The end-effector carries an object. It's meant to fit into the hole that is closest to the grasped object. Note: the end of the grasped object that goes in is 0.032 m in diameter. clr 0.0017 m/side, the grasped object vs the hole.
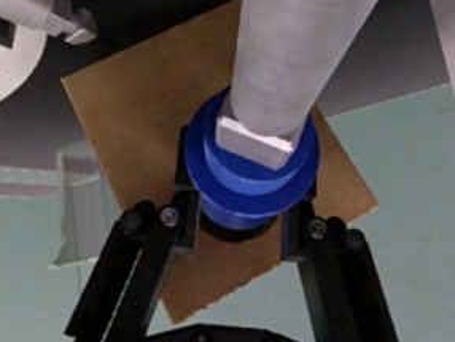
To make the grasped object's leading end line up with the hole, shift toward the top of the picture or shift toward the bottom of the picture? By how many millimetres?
down, 2.6 mm
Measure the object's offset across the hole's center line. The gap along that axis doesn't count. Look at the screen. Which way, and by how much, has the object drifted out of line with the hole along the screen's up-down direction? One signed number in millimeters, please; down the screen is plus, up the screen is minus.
-2.6 mm
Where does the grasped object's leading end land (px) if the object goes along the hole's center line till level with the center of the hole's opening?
(238, 185)
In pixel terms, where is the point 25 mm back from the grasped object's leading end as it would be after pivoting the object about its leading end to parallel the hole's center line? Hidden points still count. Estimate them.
(244, 171)
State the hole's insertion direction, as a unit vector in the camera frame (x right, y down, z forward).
[-0.02, 0.30, 0.95]
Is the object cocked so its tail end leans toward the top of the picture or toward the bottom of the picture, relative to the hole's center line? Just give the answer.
up
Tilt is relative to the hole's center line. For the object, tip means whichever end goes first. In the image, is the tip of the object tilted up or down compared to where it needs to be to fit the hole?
down
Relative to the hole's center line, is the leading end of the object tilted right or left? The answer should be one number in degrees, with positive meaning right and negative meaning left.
-0.9
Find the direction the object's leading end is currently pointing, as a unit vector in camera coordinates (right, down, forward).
[-0.04, 0.35, 0.93]
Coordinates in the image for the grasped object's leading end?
(239, 182)
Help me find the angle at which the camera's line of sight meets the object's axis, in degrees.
12.0°
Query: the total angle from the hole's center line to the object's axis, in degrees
3.6°
